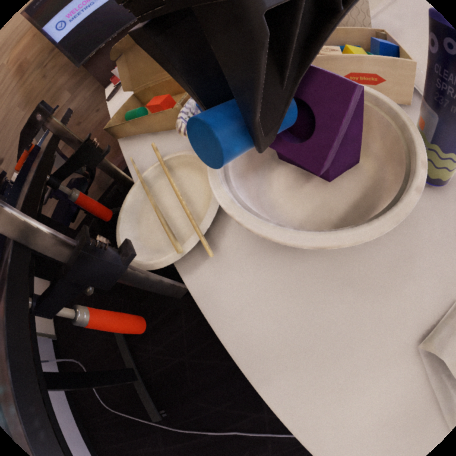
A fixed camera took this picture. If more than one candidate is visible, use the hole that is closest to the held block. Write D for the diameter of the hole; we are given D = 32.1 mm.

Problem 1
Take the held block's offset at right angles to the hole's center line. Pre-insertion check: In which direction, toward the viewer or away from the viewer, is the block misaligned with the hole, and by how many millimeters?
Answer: Away from the viewer, 4.2 mm
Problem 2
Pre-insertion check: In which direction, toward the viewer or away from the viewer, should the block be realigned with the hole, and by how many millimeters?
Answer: Toward the viewer, 4.2 mm
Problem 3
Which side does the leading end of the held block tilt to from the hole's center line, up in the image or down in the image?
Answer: up
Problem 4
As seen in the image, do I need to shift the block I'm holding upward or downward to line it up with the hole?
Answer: downward
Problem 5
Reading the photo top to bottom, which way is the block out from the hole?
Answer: Toward the top
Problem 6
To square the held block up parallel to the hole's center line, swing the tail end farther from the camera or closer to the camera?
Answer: closer
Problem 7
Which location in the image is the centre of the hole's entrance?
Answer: (292, 120)
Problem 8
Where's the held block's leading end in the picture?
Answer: (278, 107)
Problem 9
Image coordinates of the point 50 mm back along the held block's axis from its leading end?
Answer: (217, 136)
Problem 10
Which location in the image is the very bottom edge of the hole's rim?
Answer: (299, 143)
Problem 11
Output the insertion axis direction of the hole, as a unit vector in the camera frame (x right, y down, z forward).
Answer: [0.68, -0.52, 0.51]
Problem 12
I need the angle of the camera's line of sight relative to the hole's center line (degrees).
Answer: 29.0 degrees
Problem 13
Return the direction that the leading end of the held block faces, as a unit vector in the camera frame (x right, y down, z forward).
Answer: [0.74, -0.60, 0.31]
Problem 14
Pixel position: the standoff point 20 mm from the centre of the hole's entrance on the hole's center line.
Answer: (276, 125)
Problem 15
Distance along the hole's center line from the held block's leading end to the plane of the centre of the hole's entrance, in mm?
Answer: 5.0 mm
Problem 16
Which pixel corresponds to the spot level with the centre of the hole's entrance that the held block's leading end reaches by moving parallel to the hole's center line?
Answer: (282, 106)
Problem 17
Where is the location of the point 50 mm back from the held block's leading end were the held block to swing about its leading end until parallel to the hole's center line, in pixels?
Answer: (222, 120)
